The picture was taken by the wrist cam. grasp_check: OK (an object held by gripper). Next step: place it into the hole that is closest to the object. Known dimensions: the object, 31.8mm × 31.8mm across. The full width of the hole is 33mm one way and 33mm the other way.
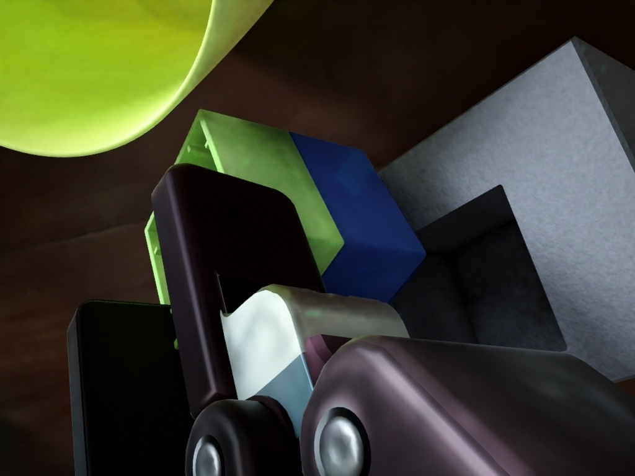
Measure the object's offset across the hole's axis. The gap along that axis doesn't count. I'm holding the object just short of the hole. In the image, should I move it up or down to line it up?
down
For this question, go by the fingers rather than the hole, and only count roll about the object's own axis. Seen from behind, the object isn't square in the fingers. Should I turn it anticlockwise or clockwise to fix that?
clockwise
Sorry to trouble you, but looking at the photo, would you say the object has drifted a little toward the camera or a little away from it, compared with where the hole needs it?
away
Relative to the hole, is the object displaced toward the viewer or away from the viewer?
Away from the viewer
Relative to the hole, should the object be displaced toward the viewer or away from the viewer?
Toward the viewer
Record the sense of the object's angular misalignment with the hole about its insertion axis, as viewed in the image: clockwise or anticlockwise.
anticlockwise
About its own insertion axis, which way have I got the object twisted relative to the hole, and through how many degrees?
Counterclockwise, through 20 degrees.
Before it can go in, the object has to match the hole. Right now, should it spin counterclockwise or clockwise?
clockwise
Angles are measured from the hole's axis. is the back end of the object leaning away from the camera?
yes
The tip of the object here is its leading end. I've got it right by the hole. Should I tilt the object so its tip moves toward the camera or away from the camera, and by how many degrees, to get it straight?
Tip away from the camera, 8°
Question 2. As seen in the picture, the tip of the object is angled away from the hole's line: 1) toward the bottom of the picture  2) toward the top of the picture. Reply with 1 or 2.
1
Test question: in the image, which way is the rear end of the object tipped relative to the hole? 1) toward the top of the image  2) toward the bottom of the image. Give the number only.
1
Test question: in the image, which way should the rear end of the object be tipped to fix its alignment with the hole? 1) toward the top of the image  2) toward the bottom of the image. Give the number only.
2
